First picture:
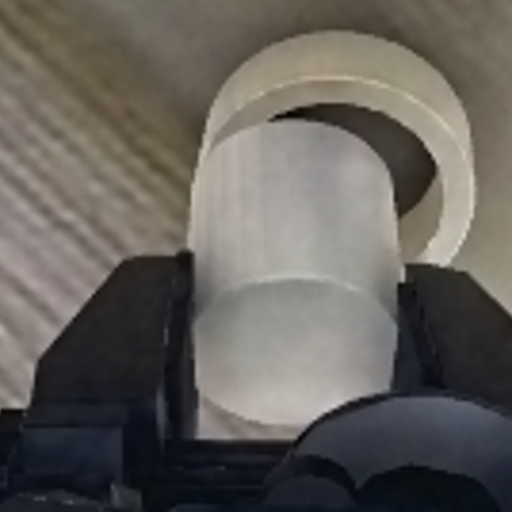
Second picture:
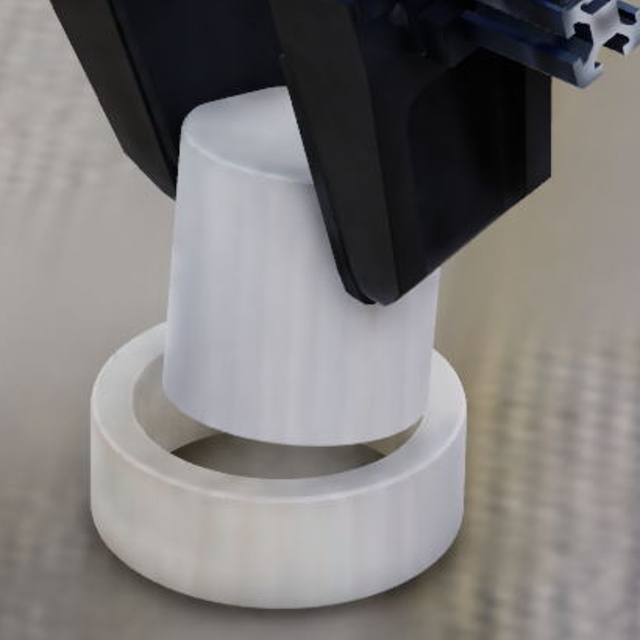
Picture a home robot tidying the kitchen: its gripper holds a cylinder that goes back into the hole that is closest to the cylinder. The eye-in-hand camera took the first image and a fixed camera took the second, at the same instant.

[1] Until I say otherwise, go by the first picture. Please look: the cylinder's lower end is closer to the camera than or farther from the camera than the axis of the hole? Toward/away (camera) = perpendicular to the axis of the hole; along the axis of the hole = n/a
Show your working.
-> The first picture: leading end at (292, 197), hole at (333, 200)
The second picture: leading end at (294, 393), hole at (278, 396)
Let g be the gap along the axis, d the offset away from the first picture's camera, and s the offset to the right in the first picture
s ≈ -6.1 mm
In the first picture it looks -0.1 mm out along the axis: 0.55 g + 0.84 d + 0.02 s = -0.1
In the second picture it looks 0.4 mm out along the axis: 0.85 g + 0.35 d + 0.4 s = 0.4
Solving: g = 4.6 mm, d = -3.0 mm
Answer: Closer
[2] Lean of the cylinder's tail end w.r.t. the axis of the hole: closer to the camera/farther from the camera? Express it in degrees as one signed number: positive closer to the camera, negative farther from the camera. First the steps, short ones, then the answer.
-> If it were straight, the cylinder would be seen about 33° from end-on
It's seen about 42° from end-on
Its tail end leans 42 - 33 = 9° farther from the camera, so its leading end points closer to the camera
Answer: -9
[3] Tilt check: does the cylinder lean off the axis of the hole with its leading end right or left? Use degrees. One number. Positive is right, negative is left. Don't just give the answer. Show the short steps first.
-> Leading end at (292, 197)
30 mm back along its center line: (294, 352)
If it were straight, that would be at (278, 325)
The difference has a component of 18.4 px right
At about 7.8 px/mm, that's 18.4 / 7.8 = 2.4 mm
Its tail end leans asin(2.4 / 30) = 5° that way, so its leading end points left
Answer: -5
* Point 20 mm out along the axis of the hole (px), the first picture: (328, 280)
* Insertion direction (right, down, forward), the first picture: [0.09, -0.55, 0.83]
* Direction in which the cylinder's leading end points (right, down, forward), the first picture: [0.02, -0.67, 0.74]
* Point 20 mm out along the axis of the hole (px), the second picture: (281, 242)
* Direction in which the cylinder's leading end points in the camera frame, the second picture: [-0.07, 0.92, 0.39]
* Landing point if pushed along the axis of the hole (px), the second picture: (294, 428)
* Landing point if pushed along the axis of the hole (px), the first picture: (293, 180)
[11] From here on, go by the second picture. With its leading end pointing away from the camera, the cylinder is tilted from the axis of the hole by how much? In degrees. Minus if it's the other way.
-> -9
